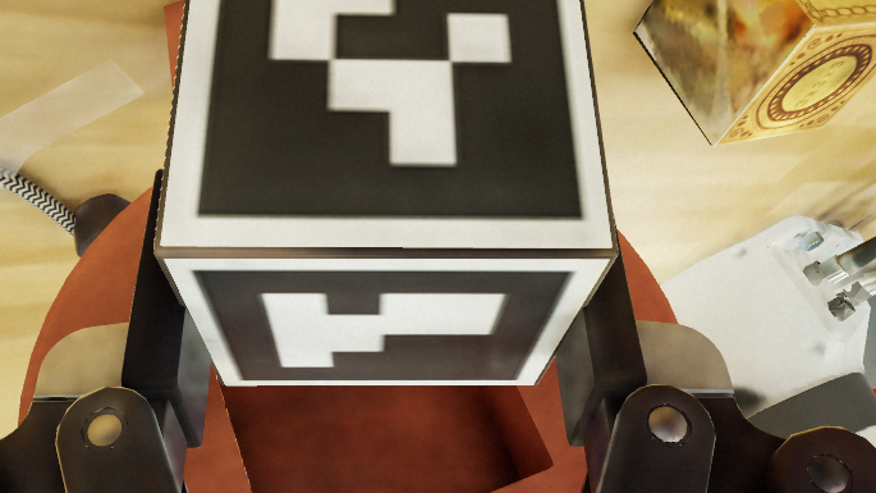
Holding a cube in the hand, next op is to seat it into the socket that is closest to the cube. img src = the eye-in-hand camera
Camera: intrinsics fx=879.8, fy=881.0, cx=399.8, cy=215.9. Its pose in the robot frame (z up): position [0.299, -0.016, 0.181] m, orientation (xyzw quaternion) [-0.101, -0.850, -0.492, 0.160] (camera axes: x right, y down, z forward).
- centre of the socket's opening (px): [369, 385]
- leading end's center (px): [380, 242]
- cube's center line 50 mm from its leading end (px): [386, 90]
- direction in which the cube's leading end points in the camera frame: [-0.04, 0.45, 0.89]
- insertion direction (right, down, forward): [-0.06, 0.52, 0.85]
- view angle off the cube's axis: 25°
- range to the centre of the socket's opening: 18.9 cm
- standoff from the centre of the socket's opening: 30.4 mm
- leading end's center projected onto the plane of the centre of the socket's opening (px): [374, 310]
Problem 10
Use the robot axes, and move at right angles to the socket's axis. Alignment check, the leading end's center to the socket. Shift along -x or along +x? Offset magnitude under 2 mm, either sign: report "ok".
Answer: +x
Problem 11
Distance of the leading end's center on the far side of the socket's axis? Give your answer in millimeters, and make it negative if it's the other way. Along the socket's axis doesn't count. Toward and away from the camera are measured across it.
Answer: 17.4
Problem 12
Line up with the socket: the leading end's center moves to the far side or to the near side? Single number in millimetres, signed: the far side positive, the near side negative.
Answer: -17.4
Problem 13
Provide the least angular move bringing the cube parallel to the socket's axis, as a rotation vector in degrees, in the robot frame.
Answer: [4, 0, -3]
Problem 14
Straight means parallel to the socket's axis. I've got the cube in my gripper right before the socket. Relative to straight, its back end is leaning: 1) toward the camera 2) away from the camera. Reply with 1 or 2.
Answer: 1
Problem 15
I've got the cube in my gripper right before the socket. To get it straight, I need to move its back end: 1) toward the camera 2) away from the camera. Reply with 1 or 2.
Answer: 2
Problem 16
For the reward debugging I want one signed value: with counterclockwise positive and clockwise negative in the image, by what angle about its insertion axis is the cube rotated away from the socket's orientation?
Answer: -21°
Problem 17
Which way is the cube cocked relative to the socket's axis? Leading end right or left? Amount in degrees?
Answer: right, 1°
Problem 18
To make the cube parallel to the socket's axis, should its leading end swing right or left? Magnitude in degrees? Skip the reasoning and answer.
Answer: left, 1°
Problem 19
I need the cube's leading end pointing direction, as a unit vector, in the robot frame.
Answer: [0.03, 1.00, -0.06]
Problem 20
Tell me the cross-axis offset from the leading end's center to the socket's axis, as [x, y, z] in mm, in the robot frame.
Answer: [7.3, -0.6, 15.8]
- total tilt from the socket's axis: 5°
